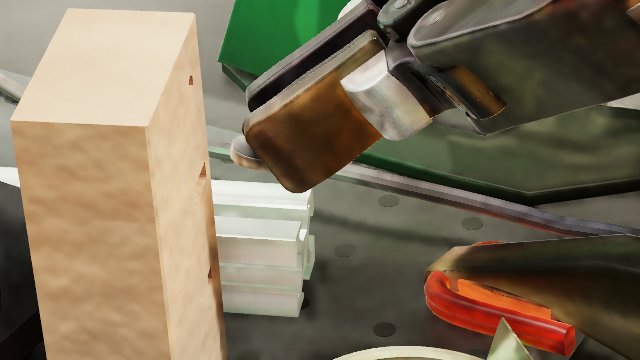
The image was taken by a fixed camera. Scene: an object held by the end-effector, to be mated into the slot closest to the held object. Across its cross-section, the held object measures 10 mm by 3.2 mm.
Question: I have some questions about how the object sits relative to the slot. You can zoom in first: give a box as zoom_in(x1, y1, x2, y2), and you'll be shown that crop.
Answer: zoom_in(120, 50, 290, 220)
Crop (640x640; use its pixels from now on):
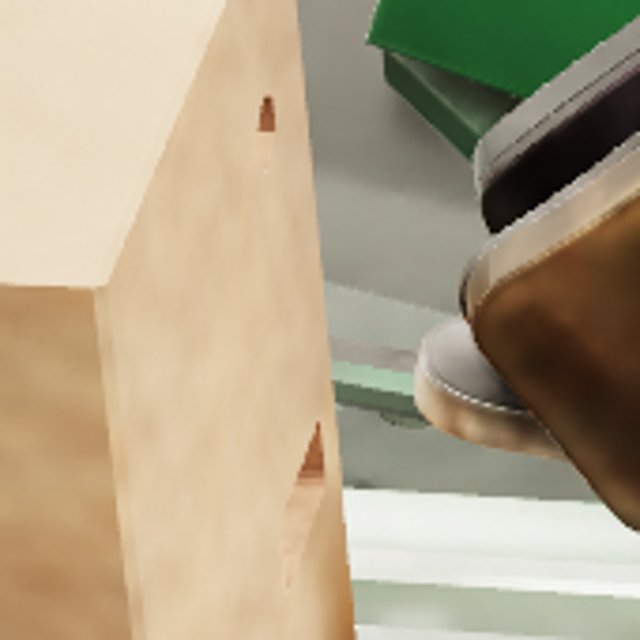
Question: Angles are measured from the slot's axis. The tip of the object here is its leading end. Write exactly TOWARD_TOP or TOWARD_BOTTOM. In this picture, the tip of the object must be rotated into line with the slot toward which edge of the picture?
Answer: TOWARD_BOTTOM
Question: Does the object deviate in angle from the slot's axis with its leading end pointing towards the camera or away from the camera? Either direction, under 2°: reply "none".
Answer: towards
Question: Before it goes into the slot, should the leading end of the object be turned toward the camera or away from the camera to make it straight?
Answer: away
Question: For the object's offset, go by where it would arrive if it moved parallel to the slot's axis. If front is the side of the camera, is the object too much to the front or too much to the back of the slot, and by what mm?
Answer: Too much to the front, 2.3 mm.
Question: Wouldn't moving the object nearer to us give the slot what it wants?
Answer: No
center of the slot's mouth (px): [303, 504]
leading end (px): [417, 369]
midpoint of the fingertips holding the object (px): [560, 351]
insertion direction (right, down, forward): [-0.99, -0.05, 0.16]
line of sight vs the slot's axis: 78°
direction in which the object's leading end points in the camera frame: [-0.97, -0.18, -0.17]
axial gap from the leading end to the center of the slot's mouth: 7.2 mm
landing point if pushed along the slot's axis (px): [301, 364]
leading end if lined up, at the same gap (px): [418, 510]
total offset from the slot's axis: 8.9 mm
